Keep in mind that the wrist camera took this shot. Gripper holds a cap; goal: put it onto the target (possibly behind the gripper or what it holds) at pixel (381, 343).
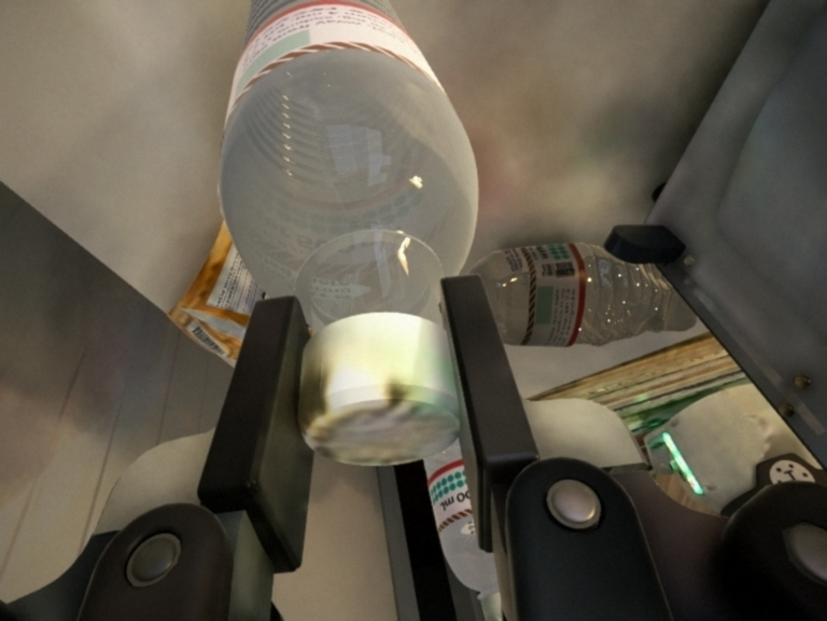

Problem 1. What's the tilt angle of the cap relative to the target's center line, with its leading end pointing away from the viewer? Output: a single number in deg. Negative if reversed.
-4
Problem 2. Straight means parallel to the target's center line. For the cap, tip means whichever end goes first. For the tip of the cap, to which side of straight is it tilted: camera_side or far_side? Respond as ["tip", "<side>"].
["tip", "camera_side"]
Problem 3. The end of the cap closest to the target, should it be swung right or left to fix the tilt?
It should be swung left.
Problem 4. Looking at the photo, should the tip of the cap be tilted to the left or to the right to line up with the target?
To the left.
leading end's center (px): (381, 360)
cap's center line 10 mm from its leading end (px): (383, 412)
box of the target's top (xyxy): [313, 295, 445, 383]
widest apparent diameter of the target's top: 134 px
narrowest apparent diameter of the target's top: 86 px
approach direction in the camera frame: [-0.19, -0.71, 0.68]
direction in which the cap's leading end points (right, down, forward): [-0.08, -0.77, 0.63]
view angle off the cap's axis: 57°
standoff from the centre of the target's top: 4 mm
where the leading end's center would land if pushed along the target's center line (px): (378, 344)
